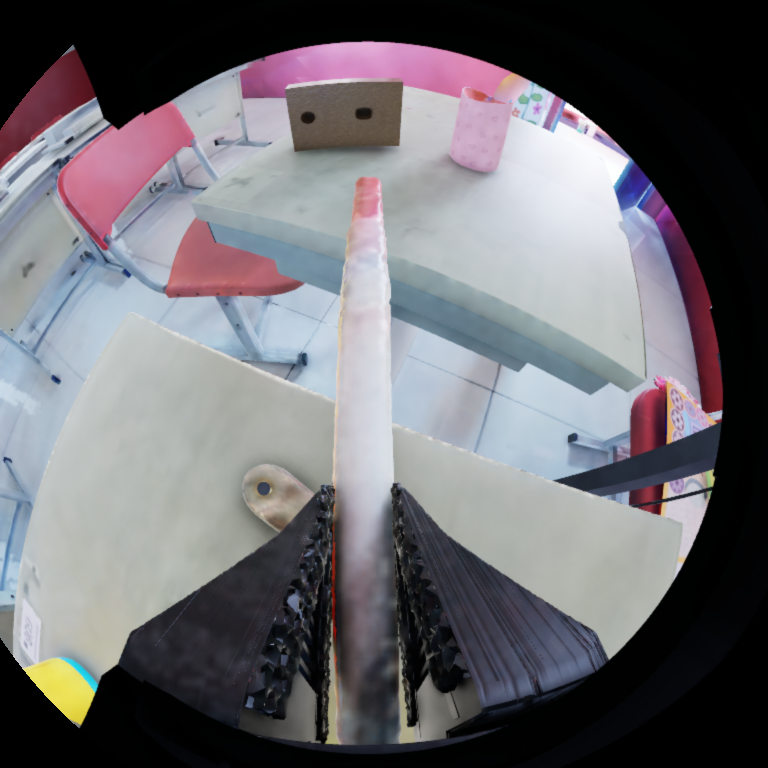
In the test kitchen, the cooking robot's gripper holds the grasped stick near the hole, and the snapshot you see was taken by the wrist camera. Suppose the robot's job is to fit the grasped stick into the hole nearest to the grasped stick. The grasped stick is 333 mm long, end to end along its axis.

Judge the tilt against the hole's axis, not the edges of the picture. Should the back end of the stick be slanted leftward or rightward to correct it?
It should be slanted rightward.

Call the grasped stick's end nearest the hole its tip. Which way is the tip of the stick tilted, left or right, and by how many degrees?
Right, 2.5 degrees

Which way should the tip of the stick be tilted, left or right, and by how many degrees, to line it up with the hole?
Left, 2.5 degrees

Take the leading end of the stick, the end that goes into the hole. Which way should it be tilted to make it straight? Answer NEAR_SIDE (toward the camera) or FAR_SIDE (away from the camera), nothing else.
NEAR_SIDE

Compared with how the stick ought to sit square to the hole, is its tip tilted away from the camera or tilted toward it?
Away from the camera

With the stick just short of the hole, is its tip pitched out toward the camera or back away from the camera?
Back away from the camera
